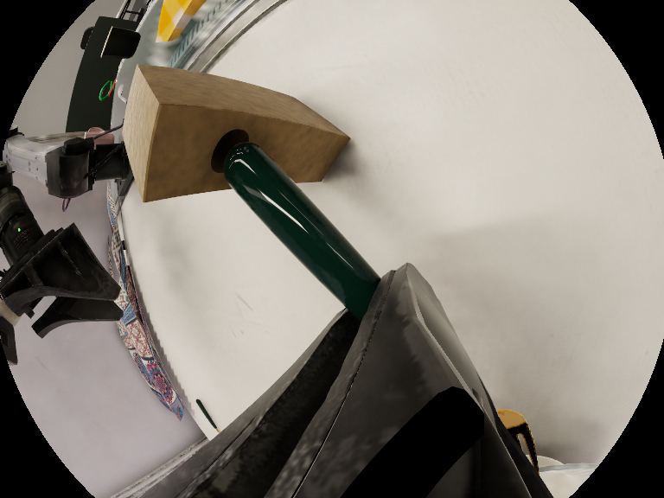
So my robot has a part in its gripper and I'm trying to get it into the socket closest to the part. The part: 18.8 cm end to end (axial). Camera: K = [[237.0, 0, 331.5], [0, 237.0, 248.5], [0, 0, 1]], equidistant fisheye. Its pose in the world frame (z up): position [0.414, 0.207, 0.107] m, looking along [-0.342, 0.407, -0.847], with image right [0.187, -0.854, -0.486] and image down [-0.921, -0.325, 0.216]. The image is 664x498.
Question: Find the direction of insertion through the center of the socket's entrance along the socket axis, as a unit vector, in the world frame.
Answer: [0.47, 0.88, 0.00]
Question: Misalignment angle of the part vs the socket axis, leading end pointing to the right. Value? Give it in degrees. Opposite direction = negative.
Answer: -1
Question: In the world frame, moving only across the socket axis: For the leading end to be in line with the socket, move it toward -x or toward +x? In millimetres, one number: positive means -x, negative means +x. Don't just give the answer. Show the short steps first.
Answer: Move to the right ≈ -0.4 mm, along [0.74, -0.39, -0.54]
Move away from the viewer ≈ 0.6 mm, along [-0.48, 0.25, -0.84]
x: -0.4 × 0.74 + 0.6 × -0.48 = -0.6 mm
So: +0.6
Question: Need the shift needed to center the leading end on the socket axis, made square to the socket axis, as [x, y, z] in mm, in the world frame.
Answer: [-0.6, 0.3, -0.3]
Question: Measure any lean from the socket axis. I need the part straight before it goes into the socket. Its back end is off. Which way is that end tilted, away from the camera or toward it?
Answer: Away from the camera.
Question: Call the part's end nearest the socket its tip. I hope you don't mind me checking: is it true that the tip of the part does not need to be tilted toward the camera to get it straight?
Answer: Yes
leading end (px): (232, 152)
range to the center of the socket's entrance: 7.5 cm
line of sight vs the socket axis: 44 degrees
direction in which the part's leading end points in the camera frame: [-0.68, -0.73, 0.01]
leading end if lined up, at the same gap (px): (232, 154)
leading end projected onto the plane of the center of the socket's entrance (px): (230, 150)
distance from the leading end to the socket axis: 0.7 mm
